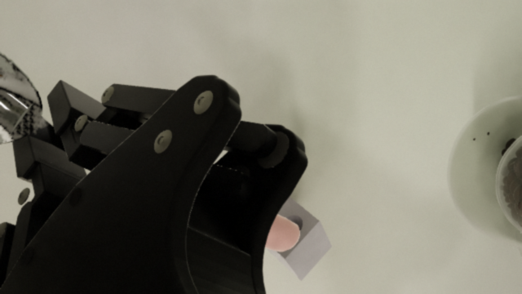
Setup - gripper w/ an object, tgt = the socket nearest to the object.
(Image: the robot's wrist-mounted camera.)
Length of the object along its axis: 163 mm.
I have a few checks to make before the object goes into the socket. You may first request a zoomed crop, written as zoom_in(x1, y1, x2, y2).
zoom_in(240, 154, 380, 294)
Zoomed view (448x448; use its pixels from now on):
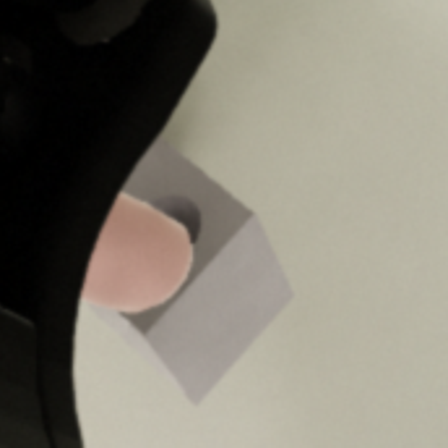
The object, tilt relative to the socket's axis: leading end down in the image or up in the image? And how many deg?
Up, 3°
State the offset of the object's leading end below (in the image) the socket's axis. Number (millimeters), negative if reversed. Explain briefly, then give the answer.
Leading end at [170, 275], socket at [155, 238]
Gap along the axis ≈ 35.4 mm
Pushed straight in, it lands at [219, 351]
Its miss has a component of 118.4 px down in the image
Scale that way ≈ 6.17 px/mm
Offset = 118.4 / 6.17 = 19.2 mm
=> 19.2
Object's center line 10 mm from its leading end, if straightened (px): [154, 250]
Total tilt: 20°
